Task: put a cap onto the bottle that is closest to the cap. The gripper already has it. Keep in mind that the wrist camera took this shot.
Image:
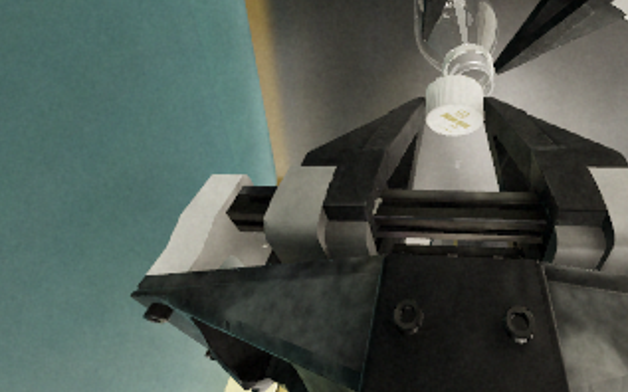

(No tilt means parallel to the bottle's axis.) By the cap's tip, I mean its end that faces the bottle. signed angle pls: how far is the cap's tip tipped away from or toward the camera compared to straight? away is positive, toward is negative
-18°
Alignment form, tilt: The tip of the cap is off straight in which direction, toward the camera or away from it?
The tip is off straight by 18° toward the camera.
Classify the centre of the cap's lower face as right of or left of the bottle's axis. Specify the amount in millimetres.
left, 10.7 mm
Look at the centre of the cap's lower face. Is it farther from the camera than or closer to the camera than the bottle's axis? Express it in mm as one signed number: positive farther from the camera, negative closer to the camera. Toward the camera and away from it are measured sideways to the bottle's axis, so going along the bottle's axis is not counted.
-5.1
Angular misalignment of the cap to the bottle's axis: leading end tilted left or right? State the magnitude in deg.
right, 9°
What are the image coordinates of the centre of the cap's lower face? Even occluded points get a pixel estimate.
[454, 93]
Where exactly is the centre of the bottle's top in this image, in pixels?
[472, 86]
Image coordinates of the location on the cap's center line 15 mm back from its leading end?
[454, 116]
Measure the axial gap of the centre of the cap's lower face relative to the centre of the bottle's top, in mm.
10.3 mm
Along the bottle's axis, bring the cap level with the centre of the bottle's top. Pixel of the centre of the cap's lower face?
[452, 83]
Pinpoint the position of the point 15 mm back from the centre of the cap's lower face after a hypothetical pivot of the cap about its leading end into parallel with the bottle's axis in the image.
[457, 109]
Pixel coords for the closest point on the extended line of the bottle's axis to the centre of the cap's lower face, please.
[475, 96]
